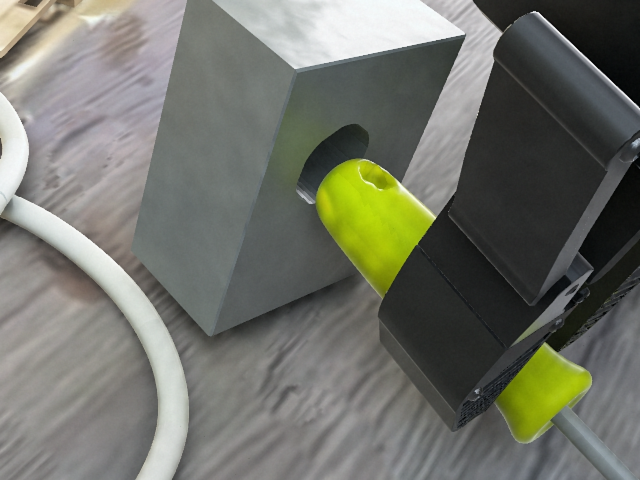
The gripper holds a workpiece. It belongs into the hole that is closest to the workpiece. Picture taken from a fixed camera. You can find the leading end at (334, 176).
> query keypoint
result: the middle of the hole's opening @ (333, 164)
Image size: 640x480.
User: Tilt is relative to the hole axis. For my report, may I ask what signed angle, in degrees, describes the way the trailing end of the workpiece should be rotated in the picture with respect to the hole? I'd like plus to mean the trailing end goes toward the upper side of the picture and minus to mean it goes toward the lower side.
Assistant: +5°

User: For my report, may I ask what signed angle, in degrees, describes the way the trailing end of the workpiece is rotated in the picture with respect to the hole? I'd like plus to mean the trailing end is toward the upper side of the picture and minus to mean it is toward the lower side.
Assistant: -5°

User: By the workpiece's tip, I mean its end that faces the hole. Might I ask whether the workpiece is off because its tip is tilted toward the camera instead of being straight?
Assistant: Yes

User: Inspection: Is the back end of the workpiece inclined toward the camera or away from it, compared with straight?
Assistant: The back end is inclined 4° away from the camera.

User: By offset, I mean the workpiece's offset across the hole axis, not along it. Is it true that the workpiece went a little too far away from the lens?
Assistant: Yes

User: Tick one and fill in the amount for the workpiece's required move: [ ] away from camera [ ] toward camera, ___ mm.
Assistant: Toward camera, 3.8 mm

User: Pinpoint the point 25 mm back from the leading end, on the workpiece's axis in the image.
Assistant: (391, 237)

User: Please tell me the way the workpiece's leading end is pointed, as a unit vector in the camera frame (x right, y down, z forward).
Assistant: [-0.62, -0.69, 0.38]

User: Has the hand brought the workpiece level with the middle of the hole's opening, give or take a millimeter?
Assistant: yes

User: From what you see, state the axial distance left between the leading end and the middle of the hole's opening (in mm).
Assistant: 0.6

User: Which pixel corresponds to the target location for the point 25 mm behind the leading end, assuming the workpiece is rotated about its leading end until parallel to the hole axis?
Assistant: (395, 230)

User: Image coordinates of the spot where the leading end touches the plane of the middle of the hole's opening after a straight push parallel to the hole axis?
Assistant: (332, 174)

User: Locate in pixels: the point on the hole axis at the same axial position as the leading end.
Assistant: (334, 165)
